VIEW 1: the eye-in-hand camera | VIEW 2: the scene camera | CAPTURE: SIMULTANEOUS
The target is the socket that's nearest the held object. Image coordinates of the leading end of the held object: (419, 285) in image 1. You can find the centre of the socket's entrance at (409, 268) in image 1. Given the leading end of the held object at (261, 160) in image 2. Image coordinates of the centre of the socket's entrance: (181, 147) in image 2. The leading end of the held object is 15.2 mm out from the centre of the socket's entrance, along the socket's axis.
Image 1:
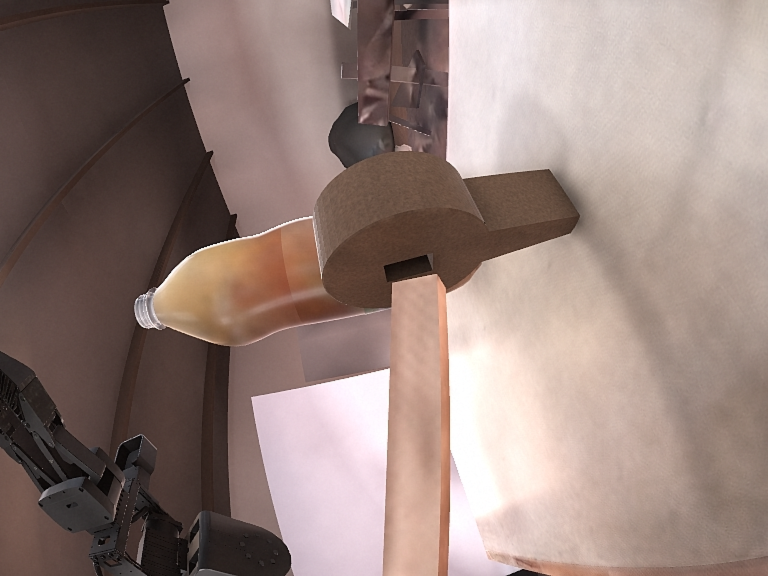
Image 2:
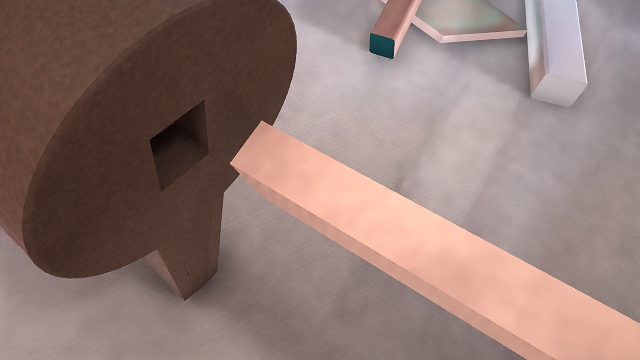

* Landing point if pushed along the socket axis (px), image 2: (216, 122)
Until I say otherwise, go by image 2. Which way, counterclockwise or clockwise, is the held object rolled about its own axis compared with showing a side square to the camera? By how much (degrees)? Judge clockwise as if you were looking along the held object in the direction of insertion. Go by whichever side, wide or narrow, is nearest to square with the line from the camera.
11° clockwise
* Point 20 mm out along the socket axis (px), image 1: (421, 306)
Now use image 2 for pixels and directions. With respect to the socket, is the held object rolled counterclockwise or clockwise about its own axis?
Counterclockwise
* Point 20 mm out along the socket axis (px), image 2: (243, 201)
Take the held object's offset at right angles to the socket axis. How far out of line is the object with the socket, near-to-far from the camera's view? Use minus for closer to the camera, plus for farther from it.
+4.7 mm
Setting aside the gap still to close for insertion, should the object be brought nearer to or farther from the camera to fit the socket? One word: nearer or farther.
nearer
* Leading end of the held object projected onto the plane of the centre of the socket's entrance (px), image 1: (409, 255)
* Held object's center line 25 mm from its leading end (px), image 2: (346, 209)
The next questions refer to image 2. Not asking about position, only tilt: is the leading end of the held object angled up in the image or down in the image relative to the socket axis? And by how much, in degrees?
8° down
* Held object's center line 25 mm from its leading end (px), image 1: (419, 342)
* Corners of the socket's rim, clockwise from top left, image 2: (149, 140), (204, 99), (208, 153), (161, 192)
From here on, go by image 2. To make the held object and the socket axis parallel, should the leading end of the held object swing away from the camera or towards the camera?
Towards
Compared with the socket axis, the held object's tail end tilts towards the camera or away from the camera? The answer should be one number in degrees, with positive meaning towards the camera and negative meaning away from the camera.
+13
